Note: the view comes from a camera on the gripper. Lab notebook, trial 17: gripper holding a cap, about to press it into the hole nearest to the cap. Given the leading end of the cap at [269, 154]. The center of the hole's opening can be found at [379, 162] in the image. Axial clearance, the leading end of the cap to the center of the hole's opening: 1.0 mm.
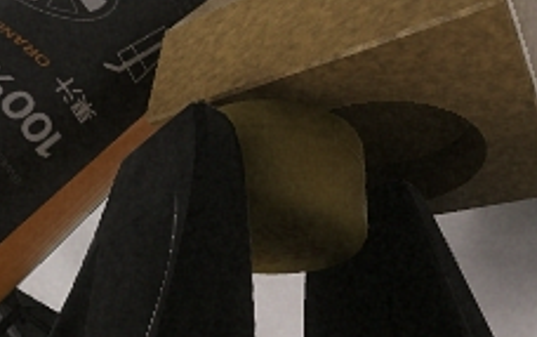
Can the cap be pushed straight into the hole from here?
Not yet. Swing the cap's rear end 2.7° left, pivoting on its leading end. Shift the cap 19 mm right and 4 mm away from the camera. Then slide it straight in.
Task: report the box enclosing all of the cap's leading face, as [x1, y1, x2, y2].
[177, 98, 362, 195]
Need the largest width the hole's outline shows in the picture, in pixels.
208
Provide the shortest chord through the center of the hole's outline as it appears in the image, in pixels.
105
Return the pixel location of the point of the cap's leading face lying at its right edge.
[362, 151]
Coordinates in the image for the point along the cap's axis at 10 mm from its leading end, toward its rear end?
[269, 207]
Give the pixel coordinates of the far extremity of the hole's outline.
[371, 206]
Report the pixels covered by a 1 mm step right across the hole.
5.9
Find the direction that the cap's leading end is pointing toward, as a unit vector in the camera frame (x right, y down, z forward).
[0.02, -0.84, 0.54]
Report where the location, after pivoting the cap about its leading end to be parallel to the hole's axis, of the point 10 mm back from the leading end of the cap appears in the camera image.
[265, 207]
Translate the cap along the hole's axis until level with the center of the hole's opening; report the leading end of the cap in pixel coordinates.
[270, 149]
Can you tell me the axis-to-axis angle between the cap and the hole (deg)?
2.8
